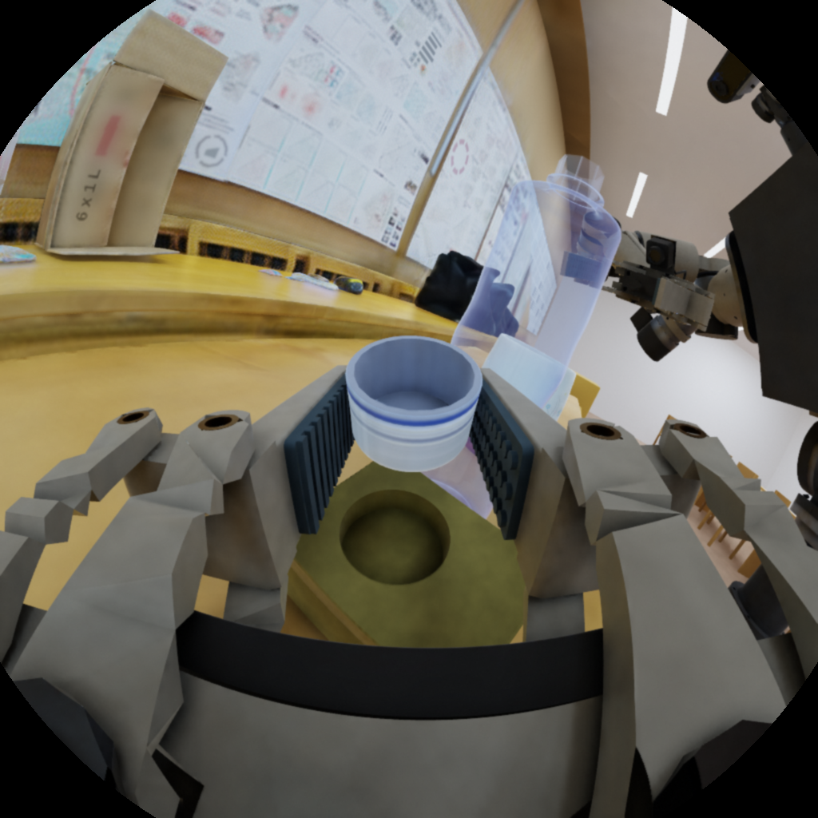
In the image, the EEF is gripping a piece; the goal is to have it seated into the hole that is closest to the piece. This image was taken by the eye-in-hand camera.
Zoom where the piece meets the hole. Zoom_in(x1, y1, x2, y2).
zoom_in(210, 330, 580, 700)
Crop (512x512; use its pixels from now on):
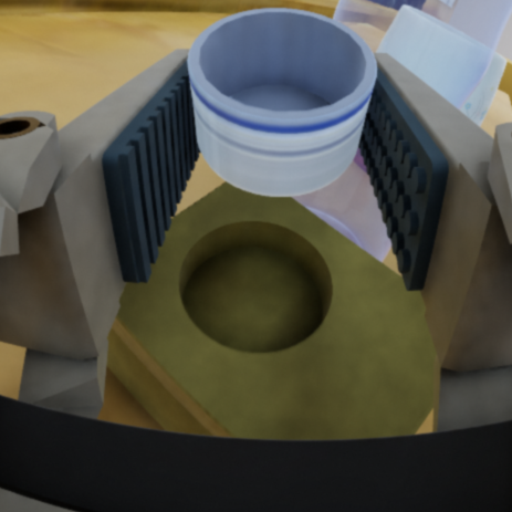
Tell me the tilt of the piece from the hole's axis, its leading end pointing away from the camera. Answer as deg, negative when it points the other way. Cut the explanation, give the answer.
4
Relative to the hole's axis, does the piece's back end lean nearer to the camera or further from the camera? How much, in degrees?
nearer, 4 deg
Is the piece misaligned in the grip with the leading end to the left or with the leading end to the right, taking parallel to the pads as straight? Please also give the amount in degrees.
left, 2 deg
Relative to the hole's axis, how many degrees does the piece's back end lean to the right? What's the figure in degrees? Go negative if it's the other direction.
-3
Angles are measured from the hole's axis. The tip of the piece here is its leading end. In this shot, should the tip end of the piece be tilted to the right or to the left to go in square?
It should be tilted to the left.
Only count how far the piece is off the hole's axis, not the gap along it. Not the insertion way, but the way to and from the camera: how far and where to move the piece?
15 mm closer to the camera
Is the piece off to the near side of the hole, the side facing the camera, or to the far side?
far
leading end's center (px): [277, 136]
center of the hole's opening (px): [256, 281]
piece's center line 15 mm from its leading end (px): [281, 80]
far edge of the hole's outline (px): [266, 222]
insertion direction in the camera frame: [-0.11, 0.77, 0.62]
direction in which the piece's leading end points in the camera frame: [-0.04, 0.74, 0.68]
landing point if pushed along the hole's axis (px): [262, 232]
